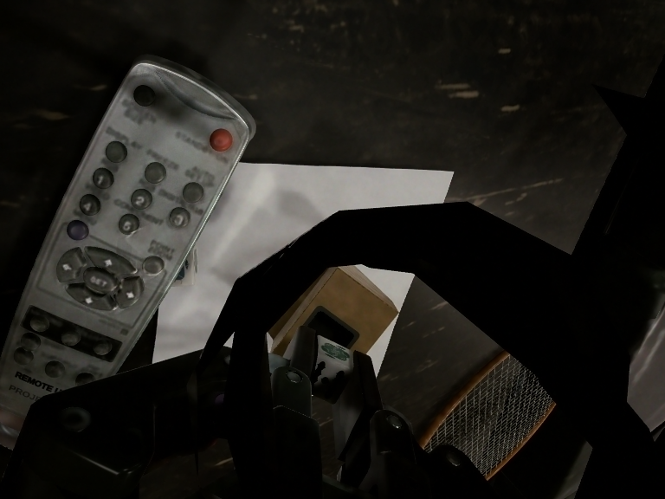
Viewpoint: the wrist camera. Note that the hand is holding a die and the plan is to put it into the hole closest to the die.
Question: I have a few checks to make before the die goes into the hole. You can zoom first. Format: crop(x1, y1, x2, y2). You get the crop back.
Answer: crop(250, 290, 380, 420)
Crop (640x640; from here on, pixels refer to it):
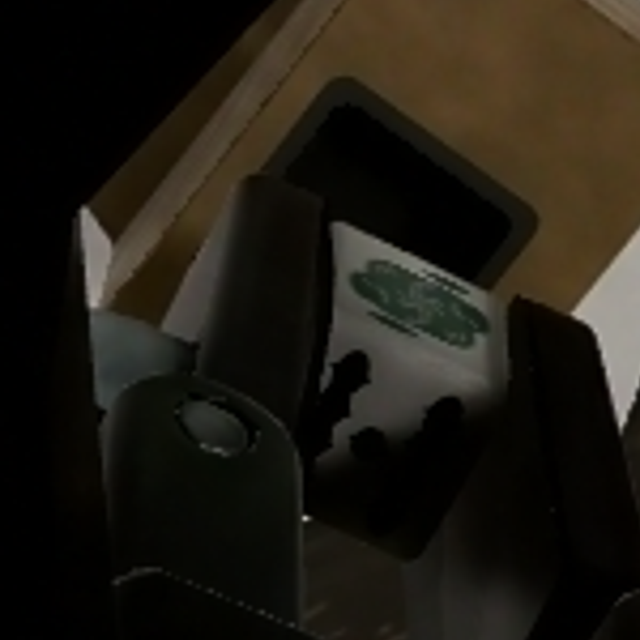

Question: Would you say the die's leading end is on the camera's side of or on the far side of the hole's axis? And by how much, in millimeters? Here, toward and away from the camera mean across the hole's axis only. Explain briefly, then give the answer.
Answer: Leading end at (373,336), hole at (365,244)
Gap along the axis ≈ 25.9 mm
Pushed straight in, it lands at (366,227)
Its miss has a component of 17.0 px towards the camera
Scale that way ≈ 10.75 px/mm
Offset = 17.0 / 10.75 = 1.6 mm
=> 1.6 mm to the camera's side

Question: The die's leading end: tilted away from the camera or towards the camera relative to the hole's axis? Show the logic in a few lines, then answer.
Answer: If it were straight, the die would be seen about 21° from end-on
It's seen about 28° from end-on
Its rear end leans 28 - 21 = 7° away from the camera, so its leading end points towards the camera
=> Towards

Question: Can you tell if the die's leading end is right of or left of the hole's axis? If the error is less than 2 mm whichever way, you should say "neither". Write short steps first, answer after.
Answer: Leading end at (373,336), hole at (365,244)
Gap along the axis ≈ 25.9 mm
Pushed straight in, it lands at (366,227)
Its miss has a component of 2.7 px right
Scale that way ≈ 11.21 px/mm
Offset = 2.7 / 11.21 = 0.2 mm
=> neither

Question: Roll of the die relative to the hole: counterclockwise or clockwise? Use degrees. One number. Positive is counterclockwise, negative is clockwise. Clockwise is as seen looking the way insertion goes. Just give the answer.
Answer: 9

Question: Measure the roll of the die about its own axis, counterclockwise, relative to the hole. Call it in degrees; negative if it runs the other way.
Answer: 9

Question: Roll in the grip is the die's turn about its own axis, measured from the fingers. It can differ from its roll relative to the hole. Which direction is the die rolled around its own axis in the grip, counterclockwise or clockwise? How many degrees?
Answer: 1° clockwise

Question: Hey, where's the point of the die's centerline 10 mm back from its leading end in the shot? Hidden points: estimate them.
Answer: (373,400)

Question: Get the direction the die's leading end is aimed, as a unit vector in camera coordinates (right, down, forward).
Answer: [-0.01, -0.27, 0.96]

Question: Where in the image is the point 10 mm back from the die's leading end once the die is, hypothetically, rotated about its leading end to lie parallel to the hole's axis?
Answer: (376,386)
